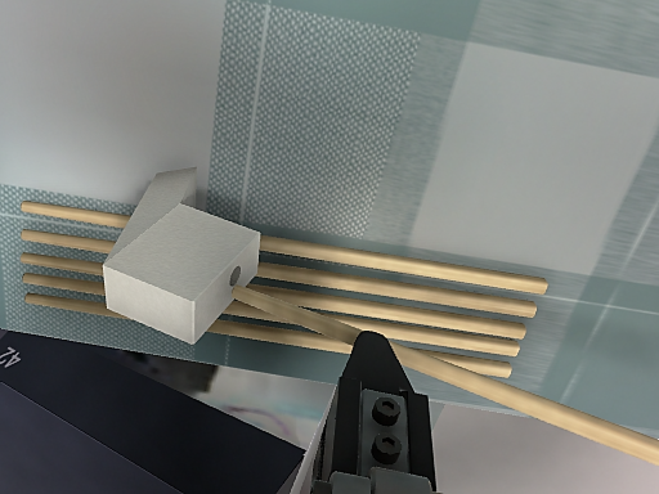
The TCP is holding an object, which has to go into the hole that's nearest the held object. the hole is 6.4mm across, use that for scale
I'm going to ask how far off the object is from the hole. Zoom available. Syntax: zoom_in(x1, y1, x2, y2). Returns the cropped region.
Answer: zoom_in(190, 210, 340, 360)
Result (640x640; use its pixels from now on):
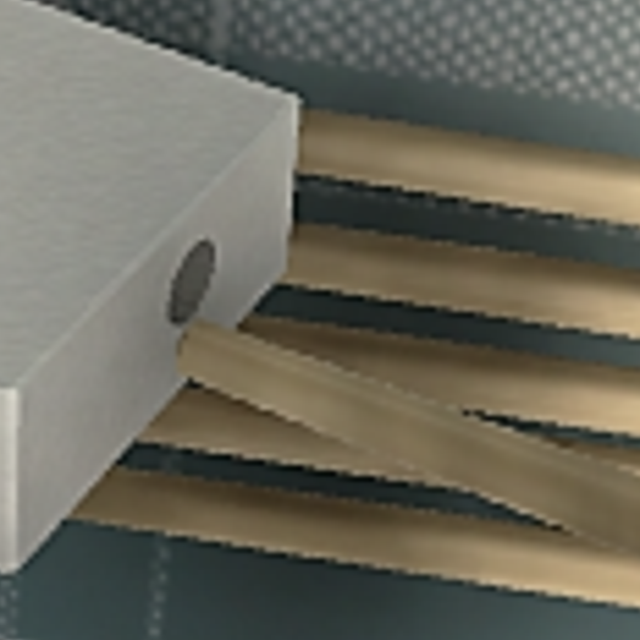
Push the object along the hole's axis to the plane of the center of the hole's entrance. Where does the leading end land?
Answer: (154, 333)
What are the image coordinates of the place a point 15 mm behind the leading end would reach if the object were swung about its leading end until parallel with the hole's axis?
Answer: (383, 422)
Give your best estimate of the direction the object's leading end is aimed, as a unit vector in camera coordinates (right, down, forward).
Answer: [-0.93, -0.33, 0.17]
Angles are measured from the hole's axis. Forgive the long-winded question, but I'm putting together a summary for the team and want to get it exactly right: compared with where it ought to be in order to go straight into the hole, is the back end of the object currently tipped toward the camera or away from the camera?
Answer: Away
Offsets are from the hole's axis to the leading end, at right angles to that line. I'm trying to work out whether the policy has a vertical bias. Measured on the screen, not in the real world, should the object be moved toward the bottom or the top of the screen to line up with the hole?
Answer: Top
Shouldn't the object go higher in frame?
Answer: Yes
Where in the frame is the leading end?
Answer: (182, 343)
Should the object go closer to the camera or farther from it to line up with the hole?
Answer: Farther
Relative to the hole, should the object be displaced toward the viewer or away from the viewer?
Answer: Away from the viewer
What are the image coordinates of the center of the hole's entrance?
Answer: (191, 282)
